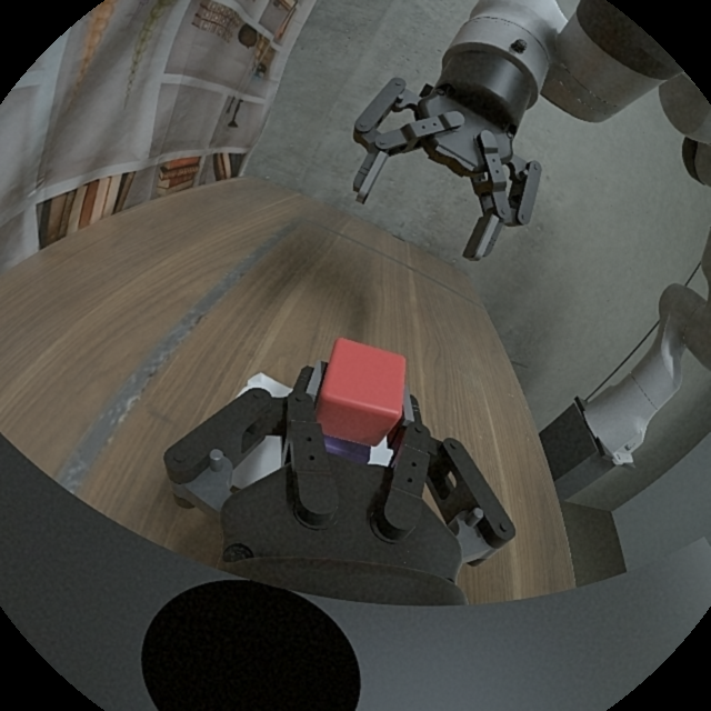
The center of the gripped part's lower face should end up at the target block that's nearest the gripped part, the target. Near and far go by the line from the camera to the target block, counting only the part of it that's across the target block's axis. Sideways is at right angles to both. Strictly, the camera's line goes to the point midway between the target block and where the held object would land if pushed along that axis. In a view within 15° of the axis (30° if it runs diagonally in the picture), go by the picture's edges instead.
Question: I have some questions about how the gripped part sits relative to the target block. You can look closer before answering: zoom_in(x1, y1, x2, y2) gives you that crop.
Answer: zoom_in(250, 340, 410, 500)
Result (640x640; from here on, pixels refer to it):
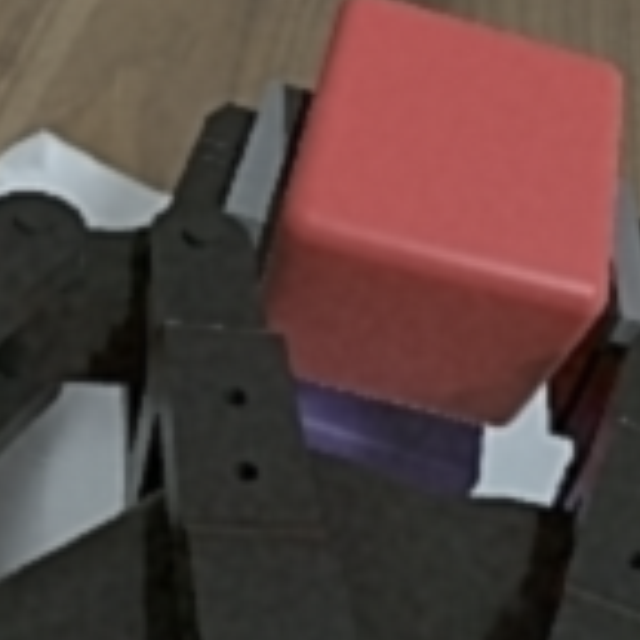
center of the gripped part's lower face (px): (399, 287)
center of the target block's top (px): (381, 344)
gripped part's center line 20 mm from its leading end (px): (430, 221)
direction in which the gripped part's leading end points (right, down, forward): [-0.24, 0.62, 0.74]
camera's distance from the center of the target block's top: 20.0 cm
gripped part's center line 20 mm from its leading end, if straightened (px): (453, 208)
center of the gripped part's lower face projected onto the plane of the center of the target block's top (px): (364, 337)
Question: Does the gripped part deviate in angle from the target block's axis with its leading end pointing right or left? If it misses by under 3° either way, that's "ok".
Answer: right
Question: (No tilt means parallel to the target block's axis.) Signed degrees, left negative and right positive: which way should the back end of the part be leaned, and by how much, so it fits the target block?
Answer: +5°
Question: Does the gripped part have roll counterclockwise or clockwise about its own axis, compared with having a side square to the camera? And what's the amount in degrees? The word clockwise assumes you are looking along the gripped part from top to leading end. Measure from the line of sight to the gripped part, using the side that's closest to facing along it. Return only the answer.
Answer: 12° counterclockwise
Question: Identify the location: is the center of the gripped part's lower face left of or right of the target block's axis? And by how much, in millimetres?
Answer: 3 mm left
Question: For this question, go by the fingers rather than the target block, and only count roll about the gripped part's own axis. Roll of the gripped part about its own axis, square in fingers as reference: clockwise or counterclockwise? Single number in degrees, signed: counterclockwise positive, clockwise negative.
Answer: 0
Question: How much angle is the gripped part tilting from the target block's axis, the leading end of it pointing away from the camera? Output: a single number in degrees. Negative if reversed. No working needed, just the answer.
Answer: 13
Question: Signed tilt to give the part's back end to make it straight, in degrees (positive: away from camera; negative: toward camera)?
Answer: +13°
